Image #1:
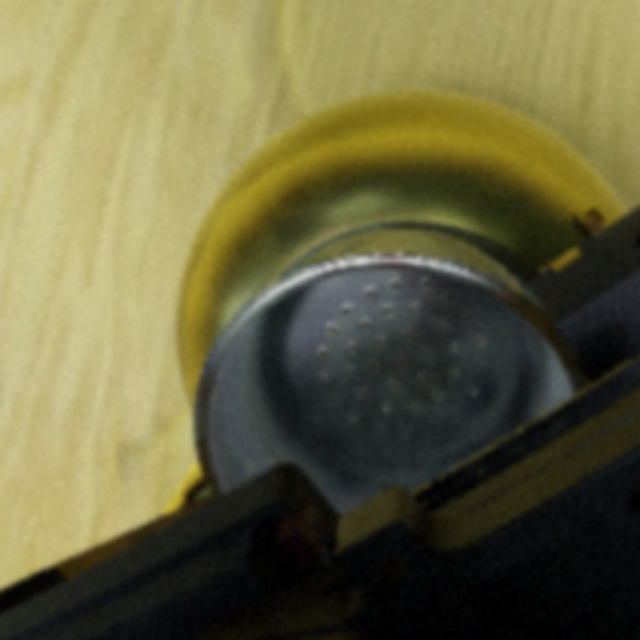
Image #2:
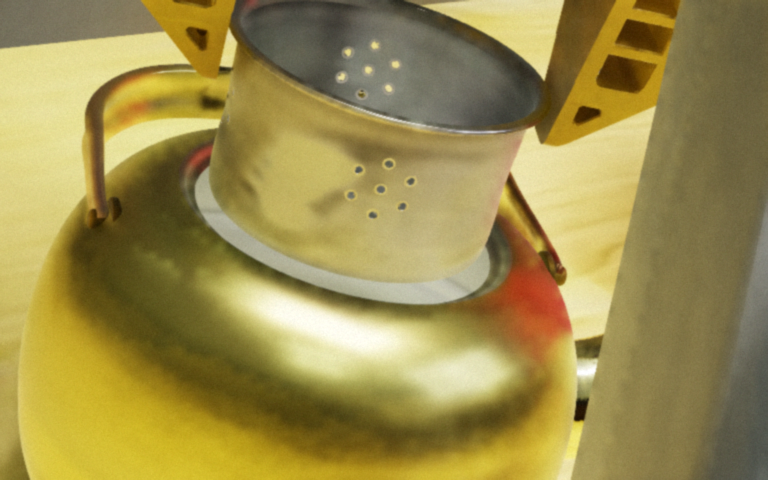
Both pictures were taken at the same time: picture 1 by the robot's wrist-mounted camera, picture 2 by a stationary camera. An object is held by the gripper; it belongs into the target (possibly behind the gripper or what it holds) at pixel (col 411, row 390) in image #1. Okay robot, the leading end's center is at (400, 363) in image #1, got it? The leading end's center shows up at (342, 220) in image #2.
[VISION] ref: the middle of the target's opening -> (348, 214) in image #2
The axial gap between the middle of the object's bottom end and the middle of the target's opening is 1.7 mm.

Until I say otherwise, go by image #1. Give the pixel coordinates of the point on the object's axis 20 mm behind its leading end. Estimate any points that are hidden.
(397, 397)
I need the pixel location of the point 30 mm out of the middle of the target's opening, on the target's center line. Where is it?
(406, 446)
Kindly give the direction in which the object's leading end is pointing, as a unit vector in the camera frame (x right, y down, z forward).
[0.03, -0.14, 0.99]
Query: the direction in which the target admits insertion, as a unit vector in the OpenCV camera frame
[0.04, -0.14, 0.99]
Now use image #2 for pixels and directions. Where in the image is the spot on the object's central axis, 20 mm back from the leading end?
(365, 143)
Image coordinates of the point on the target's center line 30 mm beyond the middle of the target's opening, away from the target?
(382, 99)
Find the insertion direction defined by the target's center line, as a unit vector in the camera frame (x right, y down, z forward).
[-0.26, 0.86, 0.43]
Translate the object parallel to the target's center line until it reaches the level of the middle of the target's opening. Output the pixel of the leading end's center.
(340, 227)
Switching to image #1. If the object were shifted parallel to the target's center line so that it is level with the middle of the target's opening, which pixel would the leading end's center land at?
(401, 360)
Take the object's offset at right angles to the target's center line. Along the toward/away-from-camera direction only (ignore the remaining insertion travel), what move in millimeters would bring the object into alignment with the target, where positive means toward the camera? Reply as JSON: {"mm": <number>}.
{"mm": -7.1}
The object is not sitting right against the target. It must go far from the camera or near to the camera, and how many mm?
Far from the camera, by 7.1 mm.
